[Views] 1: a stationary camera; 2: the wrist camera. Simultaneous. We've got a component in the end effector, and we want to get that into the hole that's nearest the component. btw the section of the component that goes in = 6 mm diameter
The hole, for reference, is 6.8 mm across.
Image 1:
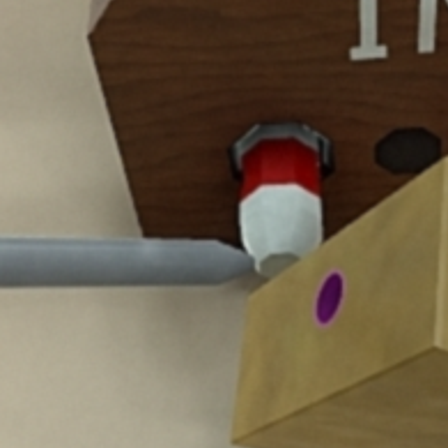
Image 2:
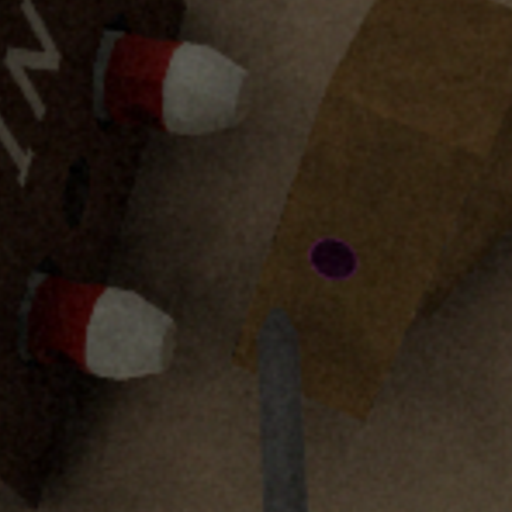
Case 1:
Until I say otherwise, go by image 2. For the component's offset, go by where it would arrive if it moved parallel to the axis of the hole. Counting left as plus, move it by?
-3.8 mm
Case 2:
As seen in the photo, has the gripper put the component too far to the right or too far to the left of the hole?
It has put it too far to the left.
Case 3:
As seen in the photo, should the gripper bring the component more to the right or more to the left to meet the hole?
It should bring it more to the right.
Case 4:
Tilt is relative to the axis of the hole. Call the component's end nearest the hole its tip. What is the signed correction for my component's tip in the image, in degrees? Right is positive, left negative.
17.9°
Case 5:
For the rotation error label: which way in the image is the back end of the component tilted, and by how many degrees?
Right, 17.9°
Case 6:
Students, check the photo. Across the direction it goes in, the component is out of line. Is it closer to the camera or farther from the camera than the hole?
Farther
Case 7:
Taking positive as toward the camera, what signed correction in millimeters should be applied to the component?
+6.2 mm
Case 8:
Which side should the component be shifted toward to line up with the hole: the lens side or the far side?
the lens side
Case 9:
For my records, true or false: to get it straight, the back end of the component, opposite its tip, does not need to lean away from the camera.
False
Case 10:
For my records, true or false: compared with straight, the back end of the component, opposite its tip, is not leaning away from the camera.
True
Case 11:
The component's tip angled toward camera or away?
away
